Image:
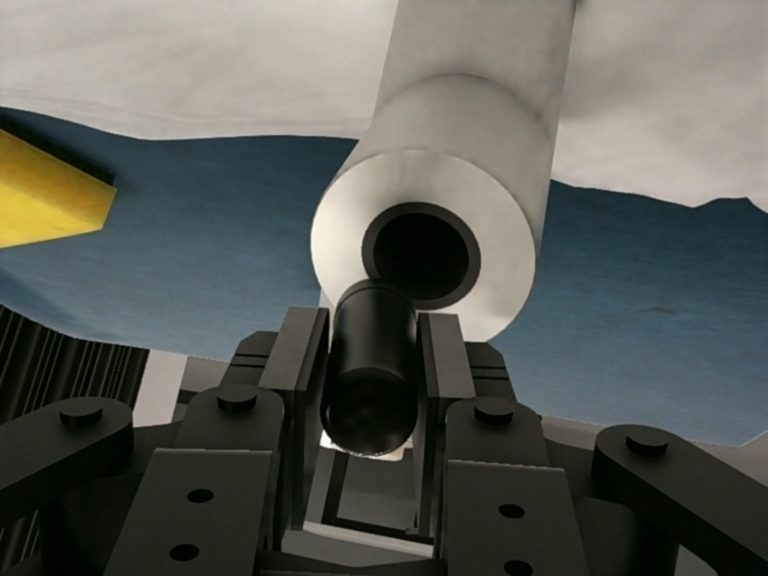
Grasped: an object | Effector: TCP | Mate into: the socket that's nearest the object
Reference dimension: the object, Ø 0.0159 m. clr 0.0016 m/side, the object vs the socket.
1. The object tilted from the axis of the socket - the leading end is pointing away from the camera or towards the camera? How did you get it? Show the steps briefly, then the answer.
Leading end at (375, 316)
30 mm back along its center line: (371, 377)
If it were straight, that would be at (337, 406)
The difference has a component of 35.0 px towards the camera
At about 4.77 px/mm, that's 35.0 / 4.77 = 7.3 mm
Its tail end leans asin(7.3 / 30) = 14° that way, so its leading end points away from the camera
So: Away

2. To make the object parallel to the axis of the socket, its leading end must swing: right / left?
Right

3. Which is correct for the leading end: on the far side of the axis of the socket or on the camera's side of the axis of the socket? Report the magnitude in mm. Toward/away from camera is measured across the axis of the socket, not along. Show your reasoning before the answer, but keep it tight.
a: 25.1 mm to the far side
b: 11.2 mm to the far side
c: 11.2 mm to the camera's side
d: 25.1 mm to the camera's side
Leading end at (375, 316), socket at (420, 257)
Gap along the axis ≈ 8.4 mm
Pushed straight in, it lands at (384, 295)
Its miss has a component of 48.4 px away from the camera
Scale that way ≈ 4.31 px/mm
Offset = 48.4 / 4.31 = 11.2 mm
So: b

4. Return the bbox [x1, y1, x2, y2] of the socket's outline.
[373, 213, 468, 300]

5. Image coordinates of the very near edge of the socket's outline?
(437, 217)

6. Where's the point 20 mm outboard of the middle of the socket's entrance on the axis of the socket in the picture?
(400, 307)

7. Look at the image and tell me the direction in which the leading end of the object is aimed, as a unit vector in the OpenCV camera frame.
[0.02, -0.31, 0.95]
